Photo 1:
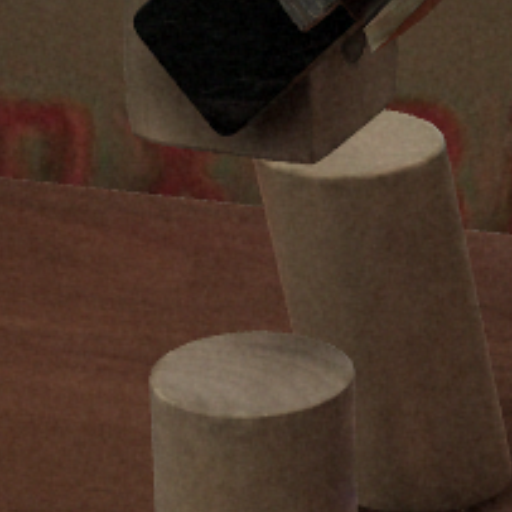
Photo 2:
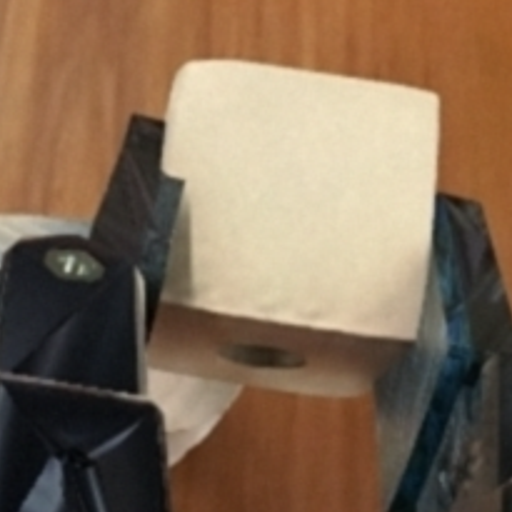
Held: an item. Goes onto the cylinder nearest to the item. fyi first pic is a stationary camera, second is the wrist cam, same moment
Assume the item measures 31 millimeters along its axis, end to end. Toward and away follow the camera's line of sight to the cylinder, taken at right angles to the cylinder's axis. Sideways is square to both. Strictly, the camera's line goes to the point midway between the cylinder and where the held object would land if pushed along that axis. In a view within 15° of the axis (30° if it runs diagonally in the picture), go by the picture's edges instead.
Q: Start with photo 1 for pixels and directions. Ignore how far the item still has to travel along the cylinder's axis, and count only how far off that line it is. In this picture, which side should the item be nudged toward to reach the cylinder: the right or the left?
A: It should be nudged toward the left.
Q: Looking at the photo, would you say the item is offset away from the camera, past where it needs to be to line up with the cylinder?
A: Yes
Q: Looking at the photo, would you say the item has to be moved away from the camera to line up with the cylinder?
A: No
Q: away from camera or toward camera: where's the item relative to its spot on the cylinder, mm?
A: away from camera, 8.7 mm
